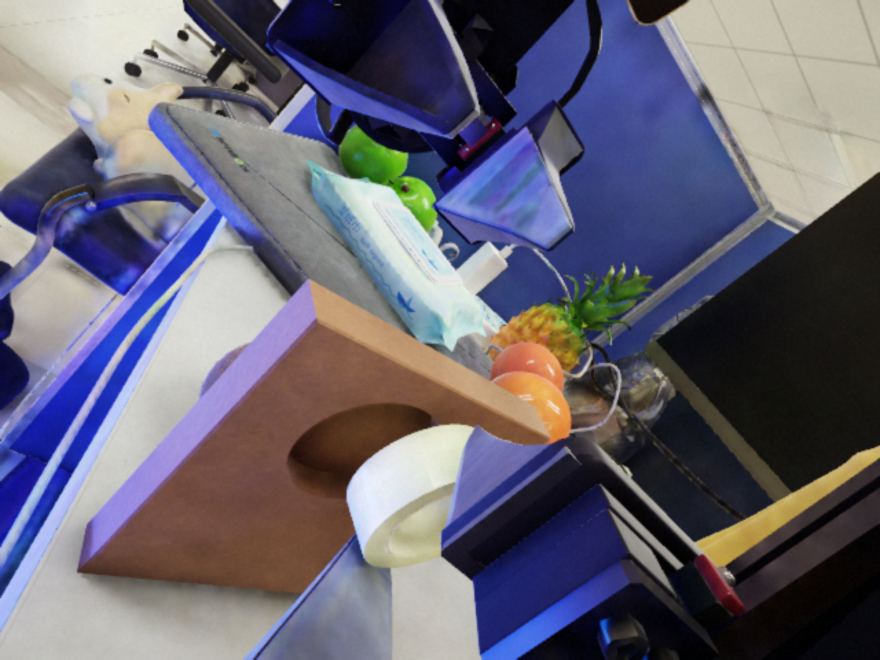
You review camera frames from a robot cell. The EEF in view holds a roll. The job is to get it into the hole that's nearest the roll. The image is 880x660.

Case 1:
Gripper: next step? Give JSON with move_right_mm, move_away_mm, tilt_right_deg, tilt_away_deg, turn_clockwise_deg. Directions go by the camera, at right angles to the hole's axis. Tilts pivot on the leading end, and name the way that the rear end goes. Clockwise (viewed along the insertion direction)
{"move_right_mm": -14.1, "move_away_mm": 0.8, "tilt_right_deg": -6, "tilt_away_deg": -4, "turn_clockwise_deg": 0}
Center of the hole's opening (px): (367, 454)
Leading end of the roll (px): (419, 471)
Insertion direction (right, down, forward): [-0.29, -0.64, 0.71]
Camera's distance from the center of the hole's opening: 17.2 cm
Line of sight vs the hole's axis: 55°
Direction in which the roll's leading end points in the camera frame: [-0.39, -0.66, 0.64]
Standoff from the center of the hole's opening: 12.3 mm
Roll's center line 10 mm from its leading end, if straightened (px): (428, 500)
